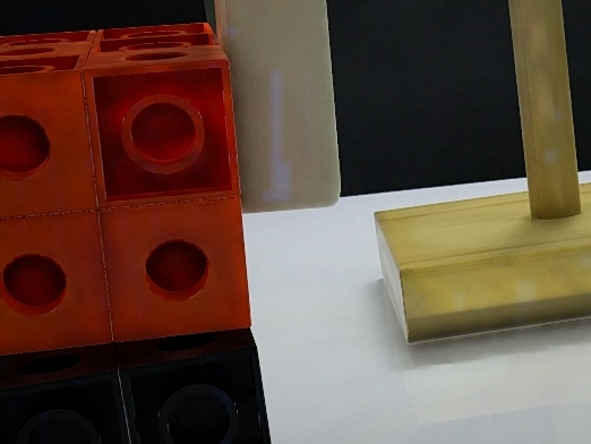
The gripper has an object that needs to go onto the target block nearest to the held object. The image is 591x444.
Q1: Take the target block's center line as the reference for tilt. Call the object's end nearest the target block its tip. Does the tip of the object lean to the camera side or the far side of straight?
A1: It leans to the far side, by 5°.
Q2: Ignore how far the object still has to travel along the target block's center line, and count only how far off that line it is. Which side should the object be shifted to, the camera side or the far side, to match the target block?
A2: The camera side, 3 mm.
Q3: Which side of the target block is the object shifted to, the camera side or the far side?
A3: The far side, 3 mm.
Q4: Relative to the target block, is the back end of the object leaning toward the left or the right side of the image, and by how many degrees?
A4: Toward the right side, 3 degrees
